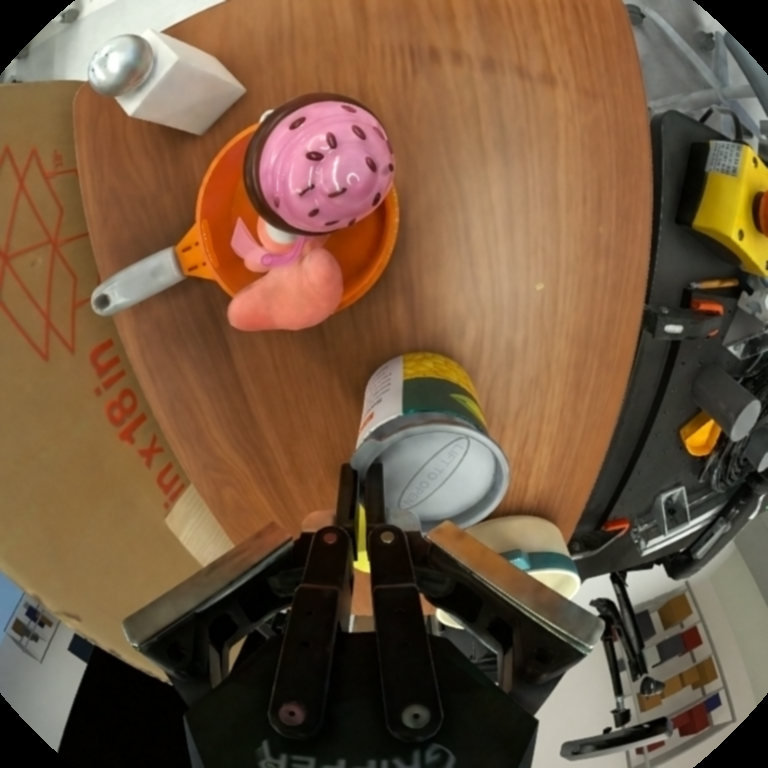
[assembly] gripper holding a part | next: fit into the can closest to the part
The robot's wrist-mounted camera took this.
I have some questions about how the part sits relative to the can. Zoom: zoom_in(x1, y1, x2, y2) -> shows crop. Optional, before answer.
zoom_in(240, 330, 500, 590)
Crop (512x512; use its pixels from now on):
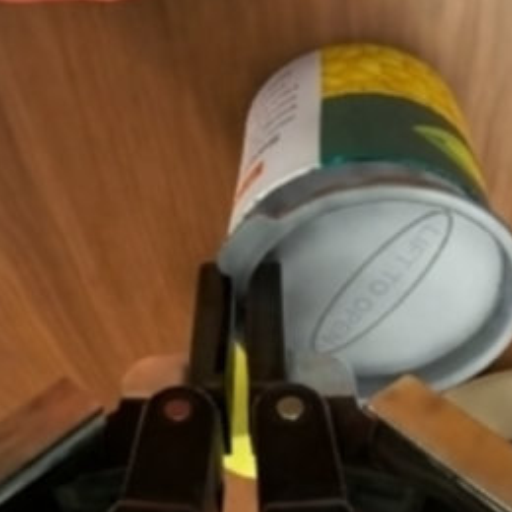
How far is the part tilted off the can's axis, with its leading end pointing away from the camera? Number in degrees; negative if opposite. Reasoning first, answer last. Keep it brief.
Leading end at [378, 286]
10 mm back along its center line: [381, 316]
If it were straight, that would be at [380, 319]
The difference has a component of 3.0 px towards the camera
At about 3.01 px/mm, that's 3.0 / 3.01 = 1.0 mm
Its tail end leans asin(1.0 / 10) = 6° that way, so its leading end points away from the camera
So: 6
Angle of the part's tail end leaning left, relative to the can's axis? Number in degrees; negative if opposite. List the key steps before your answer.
Leading end at [378, 286]
10 mm back along its center line: [381, 316]
If it were straight, that would be at [380, 319]
The difference has a component of 0.9 px right
At about 4.66 px/mm, that's 0.9 / 4.66 = 0.2 mm
Its tail end leans asin(0.2 / 10) = 1° that way, so its leading end points left
So: -1
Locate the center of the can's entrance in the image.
[365, 269]
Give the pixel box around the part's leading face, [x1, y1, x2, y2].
[243, 172, 508, 374]
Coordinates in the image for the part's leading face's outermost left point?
[245, 296]
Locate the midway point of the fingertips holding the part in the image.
[242, 296]
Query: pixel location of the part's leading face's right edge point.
[508, 271]
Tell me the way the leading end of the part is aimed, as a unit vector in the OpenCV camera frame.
[0.04, -0.42, 0.91]
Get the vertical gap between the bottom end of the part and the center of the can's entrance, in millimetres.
5.9
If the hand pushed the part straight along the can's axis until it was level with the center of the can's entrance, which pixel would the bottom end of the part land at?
[376, 268]
